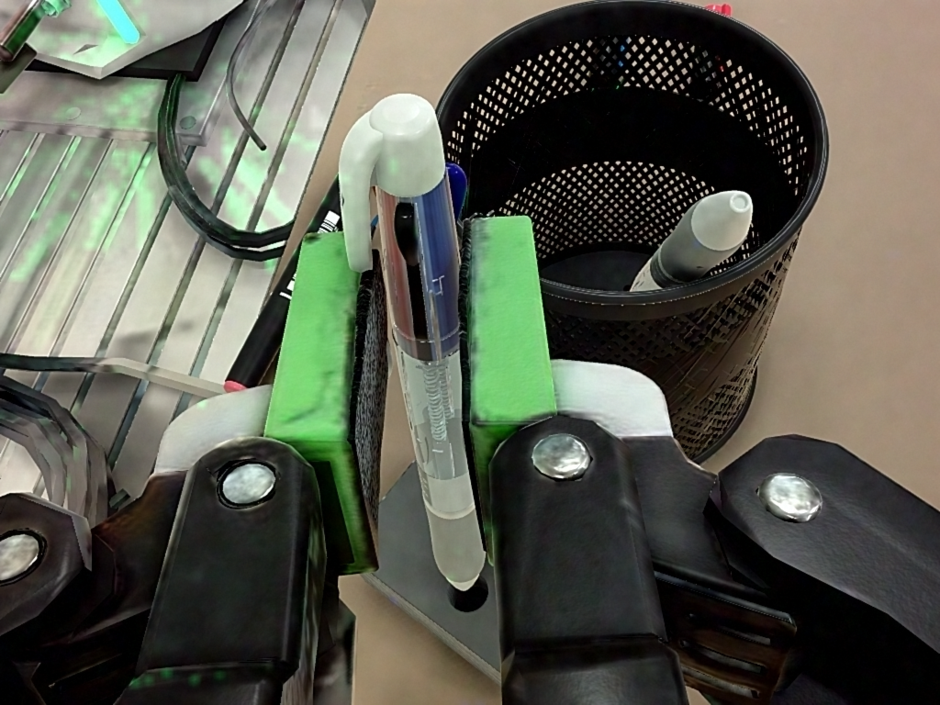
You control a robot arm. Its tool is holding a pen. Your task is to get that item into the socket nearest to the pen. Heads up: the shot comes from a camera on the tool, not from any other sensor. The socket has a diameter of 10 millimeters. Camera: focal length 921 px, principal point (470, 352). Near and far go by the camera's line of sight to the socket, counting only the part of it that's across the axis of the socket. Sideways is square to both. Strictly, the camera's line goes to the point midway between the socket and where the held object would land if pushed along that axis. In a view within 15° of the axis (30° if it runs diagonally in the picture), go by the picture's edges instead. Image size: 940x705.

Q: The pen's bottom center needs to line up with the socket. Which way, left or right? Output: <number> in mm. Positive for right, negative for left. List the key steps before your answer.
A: Bottom at (463, 584), socket at (467, 590)
Gap along the axis ≈ 6.5 mm
Pushed straight in, it lands at (467, 591)
Its miss has a component of 0.5 px left
Scale that way ≈ 4.25 px/mm
Offset = 0.5 / 4.25 = 0.1 mm
=> 0.1

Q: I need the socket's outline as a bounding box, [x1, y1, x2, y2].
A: [446, 570, 488, 612]

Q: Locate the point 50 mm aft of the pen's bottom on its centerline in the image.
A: (452, 494)

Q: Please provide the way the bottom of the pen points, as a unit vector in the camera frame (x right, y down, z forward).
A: [0.04, 0.54, 0.84]

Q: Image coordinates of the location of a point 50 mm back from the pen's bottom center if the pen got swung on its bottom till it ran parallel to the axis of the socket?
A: (430, 510)
